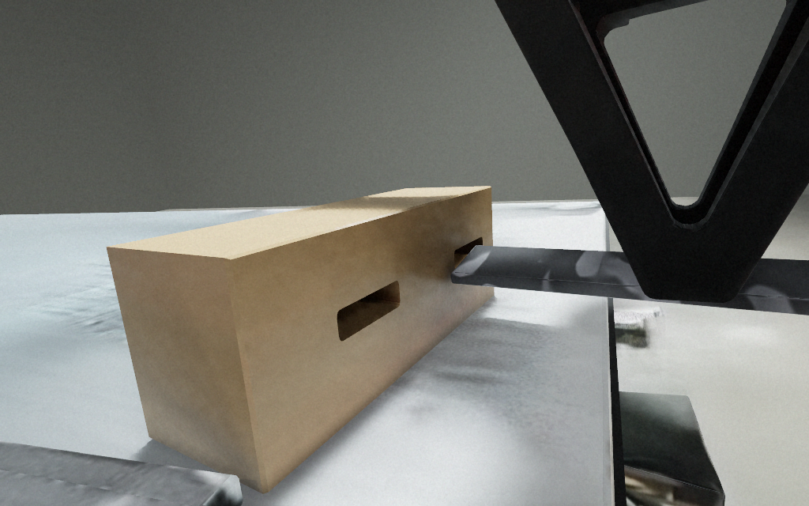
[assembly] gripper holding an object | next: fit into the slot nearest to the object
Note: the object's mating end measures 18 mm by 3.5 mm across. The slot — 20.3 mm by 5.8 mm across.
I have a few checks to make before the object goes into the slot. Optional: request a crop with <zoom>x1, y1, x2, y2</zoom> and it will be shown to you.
<zoom>360, 120, 690, 450</zoom>
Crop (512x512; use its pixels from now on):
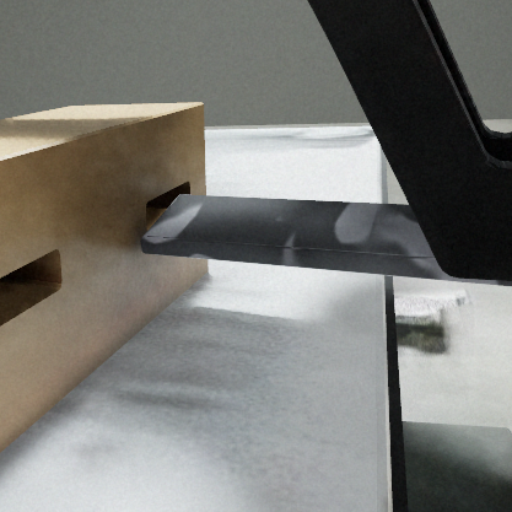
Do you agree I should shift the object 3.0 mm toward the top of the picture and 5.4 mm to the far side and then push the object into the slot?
Not yet. Twist the object 11° clockwise, as seen from its tail end. Then make that move, and guide it straight in.
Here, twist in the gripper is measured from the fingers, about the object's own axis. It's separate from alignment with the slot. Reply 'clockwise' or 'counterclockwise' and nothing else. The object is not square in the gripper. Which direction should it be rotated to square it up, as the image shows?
clockwise
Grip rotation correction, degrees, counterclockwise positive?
-11°
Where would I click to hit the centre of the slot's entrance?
(169, 206)
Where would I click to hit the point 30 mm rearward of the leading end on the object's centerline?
(344, 234)
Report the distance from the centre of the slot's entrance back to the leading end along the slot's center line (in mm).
0.8 mm
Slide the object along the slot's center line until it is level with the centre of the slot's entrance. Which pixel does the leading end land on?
(156, 221)
